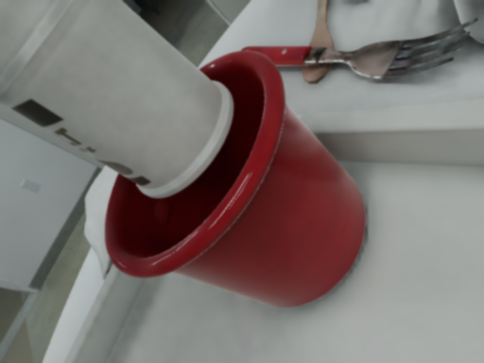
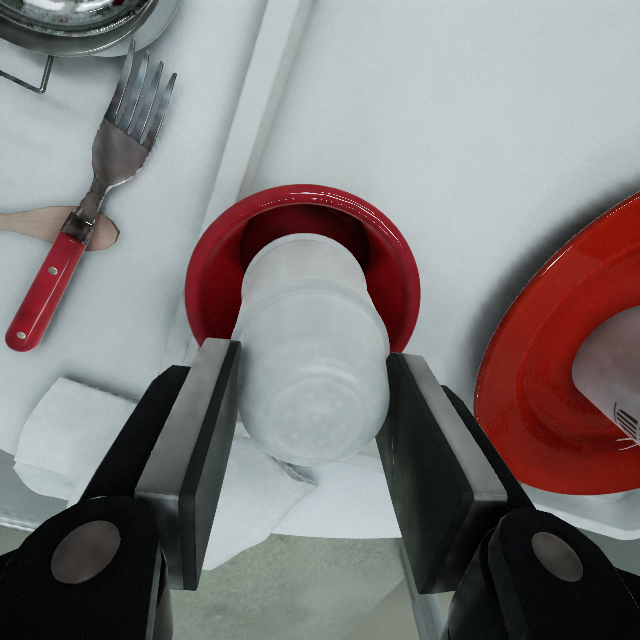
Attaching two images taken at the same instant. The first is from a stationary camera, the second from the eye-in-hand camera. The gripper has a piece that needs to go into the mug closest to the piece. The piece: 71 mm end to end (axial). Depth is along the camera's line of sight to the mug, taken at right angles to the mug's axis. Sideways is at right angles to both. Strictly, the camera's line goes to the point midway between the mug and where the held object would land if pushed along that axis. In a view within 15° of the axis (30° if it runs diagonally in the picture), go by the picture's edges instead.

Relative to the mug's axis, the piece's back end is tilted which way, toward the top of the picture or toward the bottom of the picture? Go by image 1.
up
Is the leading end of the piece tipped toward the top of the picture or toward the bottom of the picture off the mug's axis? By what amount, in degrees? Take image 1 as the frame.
down, 2°
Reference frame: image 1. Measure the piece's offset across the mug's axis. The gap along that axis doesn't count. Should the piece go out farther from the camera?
Yes
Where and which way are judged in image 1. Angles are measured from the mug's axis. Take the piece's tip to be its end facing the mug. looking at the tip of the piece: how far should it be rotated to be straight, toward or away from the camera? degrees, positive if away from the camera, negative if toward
-3°
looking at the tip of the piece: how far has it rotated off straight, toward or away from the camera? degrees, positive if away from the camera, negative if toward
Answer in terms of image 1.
+3°
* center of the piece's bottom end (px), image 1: [183, 138]
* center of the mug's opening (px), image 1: [177, 149]
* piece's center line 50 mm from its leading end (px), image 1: [31, 27]
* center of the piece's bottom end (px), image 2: [304, 295]
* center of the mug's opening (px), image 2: [303, 310]
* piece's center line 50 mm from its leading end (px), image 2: [311, 363]
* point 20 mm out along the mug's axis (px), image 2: [304, 335]
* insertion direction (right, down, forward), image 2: [-0.06, -0.45, 0.89]
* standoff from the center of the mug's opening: 3.0 mm
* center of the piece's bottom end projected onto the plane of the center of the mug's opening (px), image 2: [304, 292]
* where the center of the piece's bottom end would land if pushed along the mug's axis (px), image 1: [189, 143]
